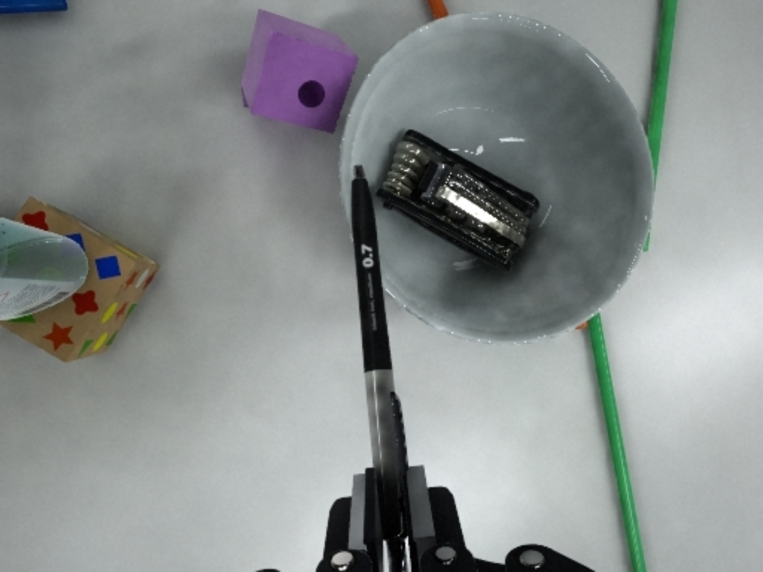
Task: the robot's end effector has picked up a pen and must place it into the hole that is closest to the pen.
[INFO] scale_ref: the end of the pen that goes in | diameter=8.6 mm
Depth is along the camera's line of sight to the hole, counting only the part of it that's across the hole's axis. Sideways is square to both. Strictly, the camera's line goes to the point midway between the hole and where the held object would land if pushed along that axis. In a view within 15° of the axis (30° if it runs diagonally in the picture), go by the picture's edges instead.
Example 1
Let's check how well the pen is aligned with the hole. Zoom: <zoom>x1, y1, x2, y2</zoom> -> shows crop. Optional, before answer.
<zoom>250, 30, 470, 250</zoom>
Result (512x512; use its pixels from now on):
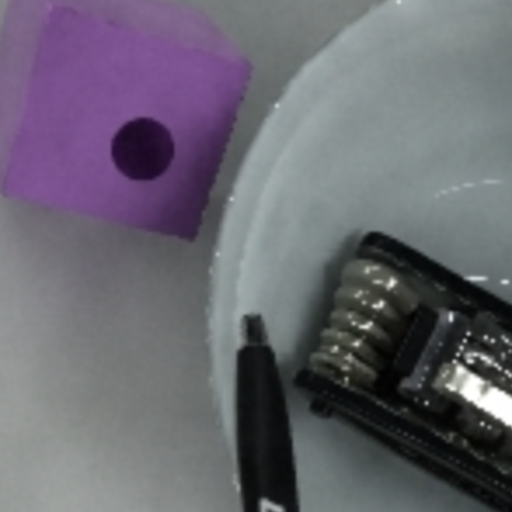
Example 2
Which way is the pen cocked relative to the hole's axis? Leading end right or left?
Right
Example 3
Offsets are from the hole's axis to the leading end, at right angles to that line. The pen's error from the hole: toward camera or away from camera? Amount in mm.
Away from camera, 4 mm.
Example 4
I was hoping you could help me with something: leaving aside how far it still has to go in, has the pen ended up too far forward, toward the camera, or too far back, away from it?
back
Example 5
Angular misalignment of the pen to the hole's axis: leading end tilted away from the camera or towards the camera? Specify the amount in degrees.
Towards, 25°
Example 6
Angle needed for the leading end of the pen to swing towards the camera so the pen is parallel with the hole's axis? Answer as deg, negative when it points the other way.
-25
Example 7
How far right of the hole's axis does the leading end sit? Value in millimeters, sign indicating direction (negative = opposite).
1
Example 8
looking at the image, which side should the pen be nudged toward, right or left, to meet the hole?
left
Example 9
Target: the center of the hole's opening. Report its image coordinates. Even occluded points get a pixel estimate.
(143, 150)
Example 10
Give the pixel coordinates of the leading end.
(251, 317)
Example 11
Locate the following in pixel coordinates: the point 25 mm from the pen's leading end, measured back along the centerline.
(265, 457)
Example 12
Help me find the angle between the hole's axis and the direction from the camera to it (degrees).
23°
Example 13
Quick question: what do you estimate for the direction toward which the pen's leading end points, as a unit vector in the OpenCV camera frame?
[-0.10, -0.93, 0.34]
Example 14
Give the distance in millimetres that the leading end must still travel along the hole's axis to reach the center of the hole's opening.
68 mm
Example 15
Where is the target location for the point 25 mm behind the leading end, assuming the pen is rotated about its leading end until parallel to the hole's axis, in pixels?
(297, 394)
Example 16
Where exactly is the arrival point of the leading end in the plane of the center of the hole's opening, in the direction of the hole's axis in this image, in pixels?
(158, 163)
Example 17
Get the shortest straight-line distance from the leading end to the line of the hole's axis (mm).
4 mm
